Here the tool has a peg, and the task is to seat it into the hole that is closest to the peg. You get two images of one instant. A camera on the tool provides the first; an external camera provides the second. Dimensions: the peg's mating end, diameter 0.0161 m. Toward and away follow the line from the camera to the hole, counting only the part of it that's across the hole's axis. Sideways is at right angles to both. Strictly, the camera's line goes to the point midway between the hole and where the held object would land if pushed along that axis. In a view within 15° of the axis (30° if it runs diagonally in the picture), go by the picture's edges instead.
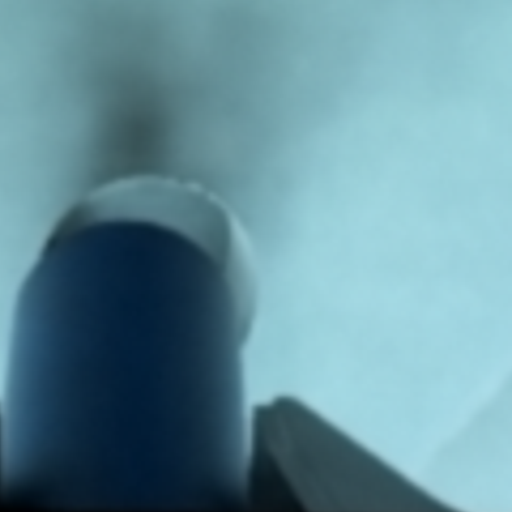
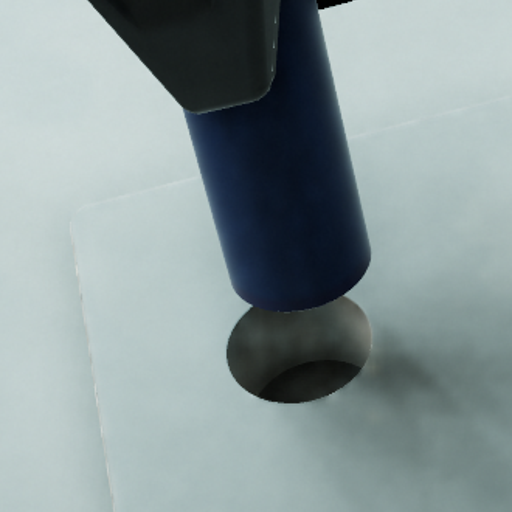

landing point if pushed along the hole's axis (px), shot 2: [317, 329]
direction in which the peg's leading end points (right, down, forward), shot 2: [0.22, 0.72, 0.65]
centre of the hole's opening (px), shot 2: [298, 343]
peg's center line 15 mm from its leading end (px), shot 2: [274, 161]
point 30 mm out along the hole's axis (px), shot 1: [200, 433]
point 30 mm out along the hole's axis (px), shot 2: [249, 165]
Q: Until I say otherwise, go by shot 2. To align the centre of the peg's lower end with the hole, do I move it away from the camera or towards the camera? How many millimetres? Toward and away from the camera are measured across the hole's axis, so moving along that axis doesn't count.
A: towards, 1.4 mm
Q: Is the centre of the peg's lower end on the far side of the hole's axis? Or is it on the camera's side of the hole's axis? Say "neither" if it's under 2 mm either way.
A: neither
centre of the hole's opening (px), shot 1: [146, 291]
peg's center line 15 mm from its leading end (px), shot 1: [124, 425]
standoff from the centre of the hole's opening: 11.1 mm
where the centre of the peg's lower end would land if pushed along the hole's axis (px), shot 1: [109, 282]
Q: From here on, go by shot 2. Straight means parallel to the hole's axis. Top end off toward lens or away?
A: away
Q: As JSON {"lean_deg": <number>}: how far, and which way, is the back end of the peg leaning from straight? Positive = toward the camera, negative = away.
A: {"lean_deg": -9}
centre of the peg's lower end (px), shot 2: [301, 266]
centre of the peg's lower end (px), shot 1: [125, 329]
